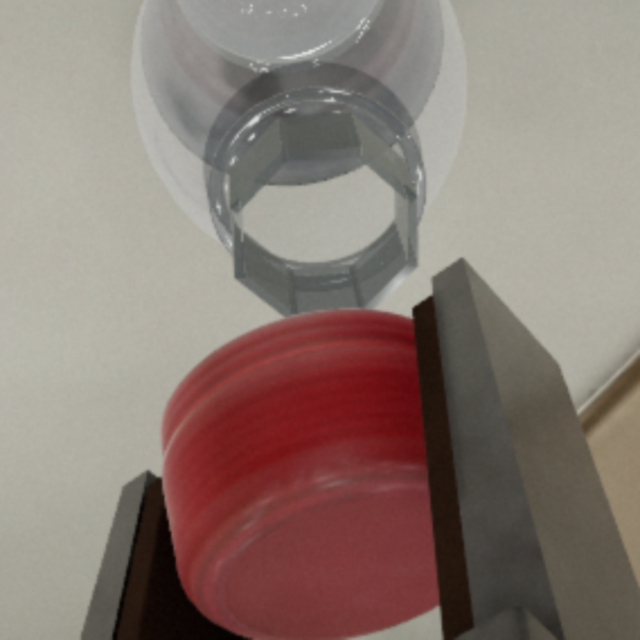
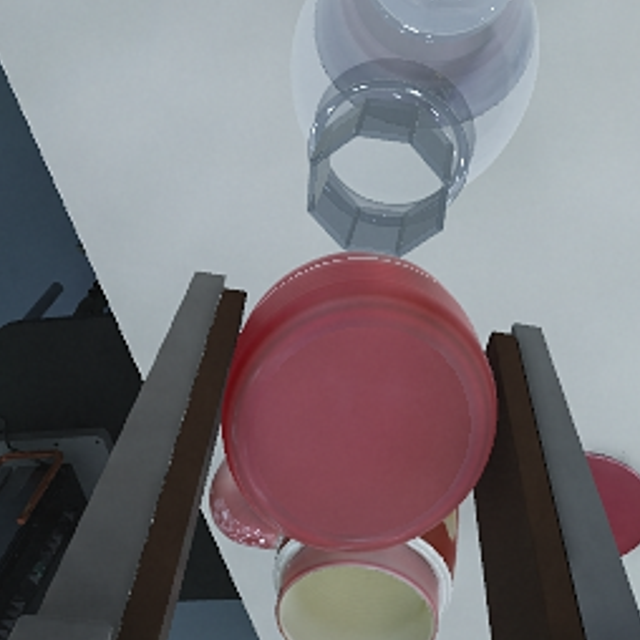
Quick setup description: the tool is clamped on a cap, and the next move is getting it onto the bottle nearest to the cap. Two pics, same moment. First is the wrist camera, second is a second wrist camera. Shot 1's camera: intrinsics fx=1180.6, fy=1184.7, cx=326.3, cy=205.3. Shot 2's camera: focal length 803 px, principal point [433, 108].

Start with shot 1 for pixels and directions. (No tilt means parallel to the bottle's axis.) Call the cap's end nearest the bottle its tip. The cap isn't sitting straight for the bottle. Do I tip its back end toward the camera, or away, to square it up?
Toward

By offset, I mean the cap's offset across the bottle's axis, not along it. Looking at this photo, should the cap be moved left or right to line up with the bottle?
It should be moved right.

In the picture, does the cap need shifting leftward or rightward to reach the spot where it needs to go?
It needs shifting rightward.

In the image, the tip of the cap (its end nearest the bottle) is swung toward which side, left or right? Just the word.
left

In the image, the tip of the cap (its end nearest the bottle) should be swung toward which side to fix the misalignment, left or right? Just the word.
right

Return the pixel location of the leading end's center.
[315, 411]

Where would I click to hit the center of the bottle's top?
[324, 237]

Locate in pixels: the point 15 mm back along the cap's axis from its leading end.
[346, 540]

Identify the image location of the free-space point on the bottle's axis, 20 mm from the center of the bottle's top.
[336, 306]

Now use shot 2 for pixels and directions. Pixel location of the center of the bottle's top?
[377, 196]

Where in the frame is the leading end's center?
[356, 367]

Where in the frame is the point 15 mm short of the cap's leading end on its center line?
[361, 418]

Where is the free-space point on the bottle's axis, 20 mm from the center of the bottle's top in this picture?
[359, 258]

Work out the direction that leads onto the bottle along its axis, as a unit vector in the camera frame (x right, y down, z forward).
[0.07, -0.39, 0.92]

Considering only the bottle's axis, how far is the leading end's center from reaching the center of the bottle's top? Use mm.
41.3 mm

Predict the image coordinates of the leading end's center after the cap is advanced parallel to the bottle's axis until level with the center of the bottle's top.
[393, 209]

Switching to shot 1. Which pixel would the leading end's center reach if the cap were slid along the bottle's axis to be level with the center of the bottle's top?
[296, 242]

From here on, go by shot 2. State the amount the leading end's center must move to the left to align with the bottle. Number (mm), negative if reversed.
3.4
